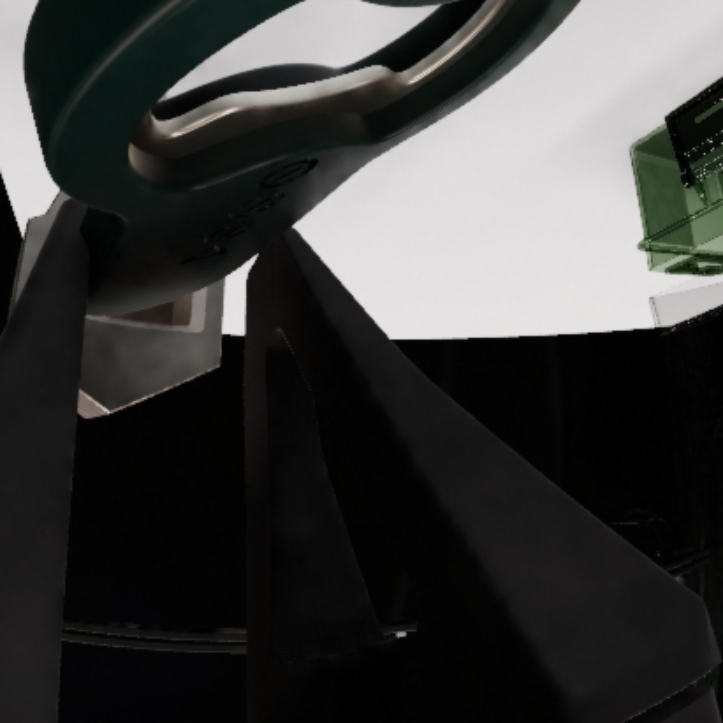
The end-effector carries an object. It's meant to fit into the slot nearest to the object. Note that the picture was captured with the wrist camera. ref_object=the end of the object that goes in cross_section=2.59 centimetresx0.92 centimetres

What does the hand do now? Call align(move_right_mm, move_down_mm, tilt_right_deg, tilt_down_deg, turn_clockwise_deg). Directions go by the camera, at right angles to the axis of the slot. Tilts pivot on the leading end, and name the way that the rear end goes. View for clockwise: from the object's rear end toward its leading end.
align(0.6, -1.7, 1, 1, 24)
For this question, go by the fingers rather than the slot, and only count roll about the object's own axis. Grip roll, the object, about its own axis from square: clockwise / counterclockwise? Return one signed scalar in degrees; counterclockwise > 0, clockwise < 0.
22
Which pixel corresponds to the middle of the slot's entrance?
(123, 294)
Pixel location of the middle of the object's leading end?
(137, 284)
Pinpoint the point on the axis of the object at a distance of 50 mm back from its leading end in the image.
(239, 162)
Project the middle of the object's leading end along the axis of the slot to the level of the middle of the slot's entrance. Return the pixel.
(119, 302)
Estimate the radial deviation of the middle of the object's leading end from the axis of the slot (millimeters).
2 mm
